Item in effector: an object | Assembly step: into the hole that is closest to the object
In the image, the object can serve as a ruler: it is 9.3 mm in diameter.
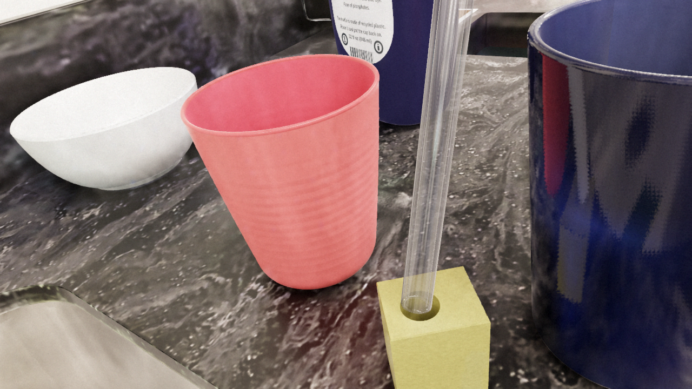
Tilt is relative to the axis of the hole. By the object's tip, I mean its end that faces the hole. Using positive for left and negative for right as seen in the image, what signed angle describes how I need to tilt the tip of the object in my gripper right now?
-10°
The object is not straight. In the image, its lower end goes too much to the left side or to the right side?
left
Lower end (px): (416, 304)
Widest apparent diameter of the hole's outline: 40 px
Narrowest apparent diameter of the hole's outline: 30 px
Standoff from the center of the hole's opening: 1.5 mm
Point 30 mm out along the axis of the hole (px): (413, 228)
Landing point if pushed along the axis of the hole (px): (416, 308)
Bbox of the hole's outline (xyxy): [399, 290, 440, 321]
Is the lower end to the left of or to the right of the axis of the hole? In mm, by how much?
1.1 mm left
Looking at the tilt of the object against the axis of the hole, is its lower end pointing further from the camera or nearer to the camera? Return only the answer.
Nearer
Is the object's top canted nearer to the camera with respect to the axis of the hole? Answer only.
No
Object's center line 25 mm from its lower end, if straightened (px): (410, 241)
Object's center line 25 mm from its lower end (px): (425, 230)
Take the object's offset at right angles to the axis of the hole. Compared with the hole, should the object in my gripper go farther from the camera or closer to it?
It should go farther from the camera.
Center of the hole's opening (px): (419, 305)
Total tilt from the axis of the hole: 17°
